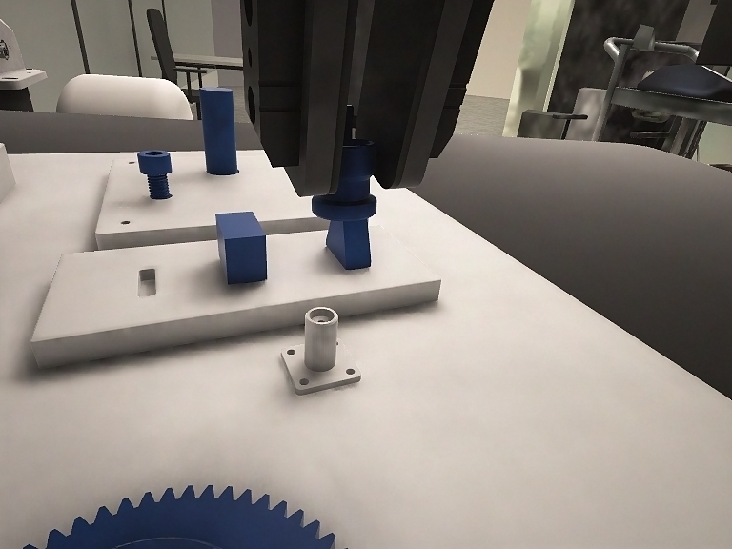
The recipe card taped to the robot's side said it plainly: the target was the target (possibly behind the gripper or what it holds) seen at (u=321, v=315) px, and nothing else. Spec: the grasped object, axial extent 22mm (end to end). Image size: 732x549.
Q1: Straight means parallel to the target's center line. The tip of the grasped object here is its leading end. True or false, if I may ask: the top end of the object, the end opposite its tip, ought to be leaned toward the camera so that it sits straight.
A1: True
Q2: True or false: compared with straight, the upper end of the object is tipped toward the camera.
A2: False
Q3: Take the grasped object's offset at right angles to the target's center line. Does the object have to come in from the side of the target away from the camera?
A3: Yes
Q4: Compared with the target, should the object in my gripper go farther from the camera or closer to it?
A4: It should go closer to the camera.
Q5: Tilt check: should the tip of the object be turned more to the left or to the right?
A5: left
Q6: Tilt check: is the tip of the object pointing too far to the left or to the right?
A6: right
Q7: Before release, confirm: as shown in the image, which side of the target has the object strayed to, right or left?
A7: Right
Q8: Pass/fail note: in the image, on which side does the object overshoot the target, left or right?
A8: Right
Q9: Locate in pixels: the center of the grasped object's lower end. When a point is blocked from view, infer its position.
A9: (344, 212)
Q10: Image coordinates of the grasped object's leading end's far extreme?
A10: (344, 203)
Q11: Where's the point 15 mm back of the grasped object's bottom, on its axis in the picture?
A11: (344, 143)
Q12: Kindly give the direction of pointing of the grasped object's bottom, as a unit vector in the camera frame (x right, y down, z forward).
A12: [-0.02, 0.91, 0.41]
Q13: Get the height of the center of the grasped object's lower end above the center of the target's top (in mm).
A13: 26.9 mm
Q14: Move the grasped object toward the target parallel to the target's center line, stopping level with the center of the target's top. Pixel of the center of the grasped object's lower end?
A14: (338, 312)
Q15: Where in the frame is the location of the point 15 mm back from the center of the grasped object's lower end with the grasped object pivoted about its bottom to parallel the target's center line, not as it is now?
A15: (348, 144)
